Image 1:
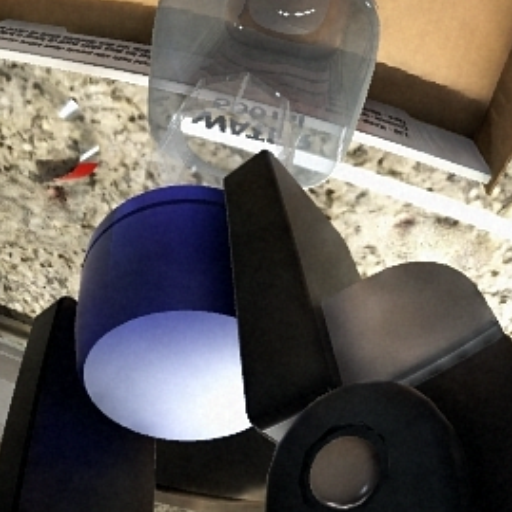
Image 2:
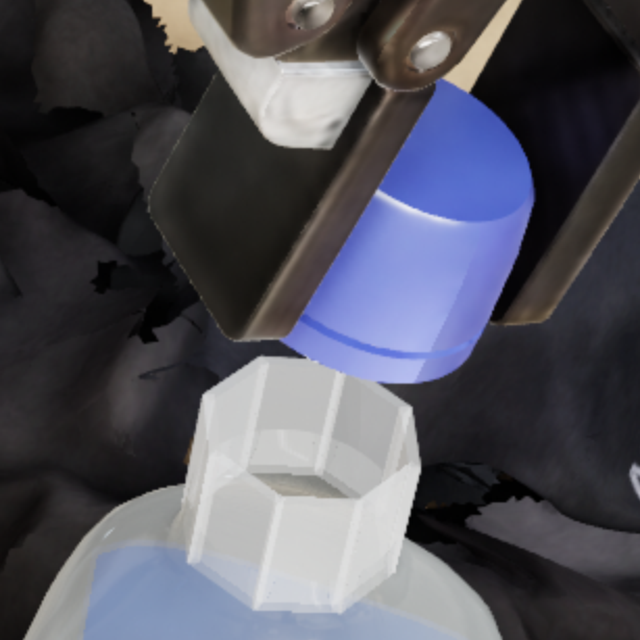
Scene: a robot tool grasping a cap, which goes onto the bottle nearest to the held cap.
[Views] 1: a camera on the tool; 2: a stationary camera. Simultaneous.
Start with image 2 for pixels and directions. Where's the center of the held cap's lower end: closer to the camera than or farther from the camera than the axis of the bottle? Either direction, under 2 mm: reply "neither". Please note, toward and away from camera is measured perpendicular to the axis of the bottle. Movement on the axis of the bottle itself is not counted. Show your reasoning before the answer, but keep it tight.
Image 2: leading end at (342, 286), bottle at (312, 431)
Image 1: leading end at (187, 273), bottle at (221, 168)
Let g be the gap along the axis, d the offset away from image 2's camera, and s the offset to the right in image 2
s ≈ -0.2 mm
In image 2 it looks 16.1 mm out along the axis: 0.74 g + 0.67 d = 16.1
In image 1 it looks 16.5 mm out along the axis: 0.54 g - 0.81 d - 0.24 s = 16.5
Solving: g = 25.0 mm, d = -3.6 mm
Final answer: closer

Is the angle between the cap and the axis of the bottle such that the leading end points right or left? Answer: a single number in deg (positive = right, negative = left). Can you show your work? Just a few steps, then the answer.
Leading end at (342, 286)
20 mm back along its center line: (418, 151)
If it were straight, that would be at (374, 144)
The difference has a component of 44.3 px right
At about 9.49 px/mm, that's 44.3 / 9.49 = 4.7 mm
Its back end leans asin(4.7 / 20) = 14° that way, so its leading end points left
Final answer: -14

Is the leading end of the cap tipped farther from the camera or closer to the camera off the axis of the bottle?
closer
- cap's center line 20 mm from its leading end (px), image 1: (186, 376)
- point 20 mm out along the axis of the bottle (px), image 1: (196, 234)
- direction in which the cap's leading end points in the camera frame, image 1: [-0.01, -0.57, 0.82]
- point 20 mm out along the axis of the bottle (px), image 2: (341, 300)
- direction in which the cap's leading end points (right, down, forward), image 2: [-0.42, 0.71, 0.57]
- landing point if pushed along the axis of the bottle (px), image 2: (305, 452)
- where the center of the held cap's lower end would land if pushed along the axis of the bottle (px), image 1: (220, 184)

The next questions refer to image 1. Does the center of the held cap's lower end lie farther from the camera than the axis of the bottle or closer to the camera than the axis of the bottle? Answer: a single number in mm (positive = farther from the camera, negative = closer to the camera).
3.6

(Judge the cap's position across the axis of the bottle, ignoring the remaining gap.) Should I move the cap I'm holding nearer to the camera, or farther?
I should move it nearer.

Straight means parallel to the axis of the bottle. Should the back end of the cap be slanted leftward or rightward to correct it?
It should be slanted leftward.
